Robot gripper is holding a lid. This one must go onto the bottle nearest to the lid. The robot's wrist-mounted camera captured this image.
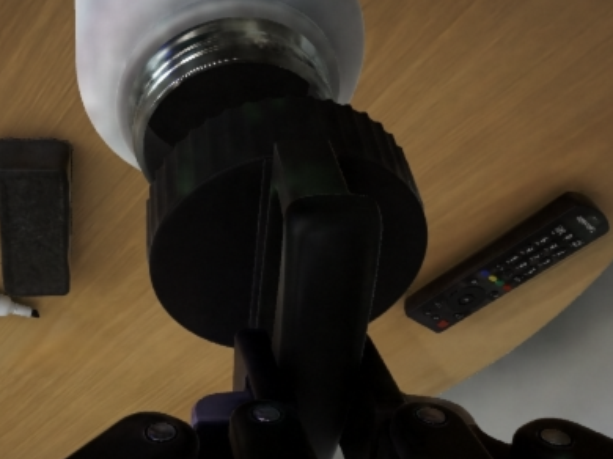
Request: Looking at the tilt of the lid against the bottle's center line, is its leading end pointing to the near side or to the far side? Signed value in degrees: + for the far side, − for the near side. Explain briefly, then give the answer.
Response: If it were straight, the lid would be seen about 46° from end-on
It's seen about 41° from end-on
Its back end leans 46 - 41 = 5° to the near side, so its leading end points to the far side
Final answer: 5

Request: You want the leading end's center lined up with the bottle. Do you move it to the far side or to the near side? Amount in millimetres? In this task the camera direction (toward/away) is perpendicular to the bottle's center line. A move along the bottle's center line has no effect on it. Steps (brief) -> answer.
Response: Leading end at [275, 209], bottle at [235, 145]
Gap along the axis ≈ 29.0 mm
Pushed straight on, it lands at [259, 138]
Its miss has a component of 0.5 px to the near side
Scale that way ≈ 2.72 px/mm
Offset = 0.5 / 2.72 = 0.2 mm
Final answer: 0.2 mm to the far side

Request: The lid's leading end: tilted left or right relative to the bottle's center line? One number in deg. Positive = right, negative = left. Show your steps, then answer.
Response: Leading end at [275, 209]
50 mm back along its center line: [302, 357]
If it were straight, that would be at [312, 365]
The difference has a component of 8.1 px left
At about 4.57 px/mm, that's 8.1 / 4.57 = 1.8 mm
Its back end leans asin(1.8 / 50) = 2° that way, so its leading end points right
Final answer: 2
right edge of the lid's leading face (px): [410, 180]
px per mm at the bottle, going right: 3.5
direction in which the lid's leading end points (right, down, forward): [-0.01, -0.77, 0.64]
